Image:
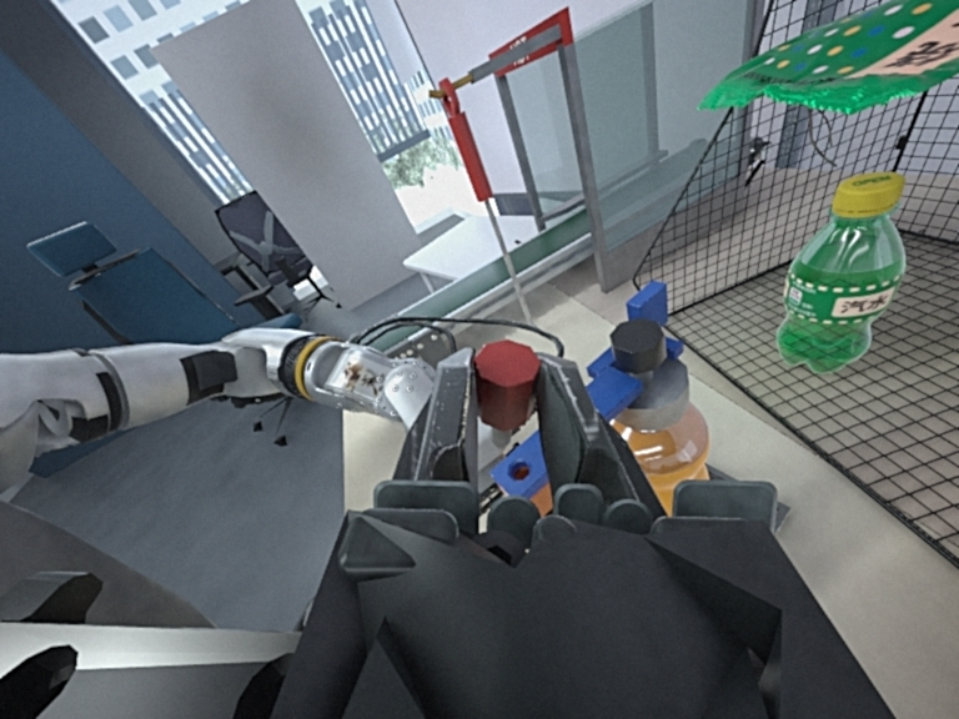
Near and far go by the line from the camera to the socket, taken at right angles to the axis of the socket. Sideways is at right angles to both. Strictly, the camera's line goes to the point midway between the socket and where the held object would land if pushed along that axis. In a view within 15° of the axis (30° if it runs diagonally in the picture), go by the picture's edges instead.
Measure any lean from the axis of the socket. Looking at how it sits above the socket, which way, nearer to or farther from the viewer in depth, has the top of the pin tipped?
Toward the viewer
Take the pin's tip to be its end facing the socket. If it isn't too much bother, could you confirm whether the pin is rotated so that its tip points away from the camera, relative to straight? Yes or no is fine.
Yes
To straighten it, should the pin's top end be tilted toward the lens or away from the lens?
Away from the lens, 12.5 degrees.
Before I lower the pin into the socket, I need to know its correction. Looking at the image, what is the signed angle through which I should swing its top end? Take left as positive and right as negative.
18.5°
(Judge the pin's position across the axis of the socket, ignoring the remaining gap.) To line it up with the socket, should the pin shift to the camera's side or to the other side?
the other side
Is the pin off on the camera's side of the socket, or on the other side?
the camera's side
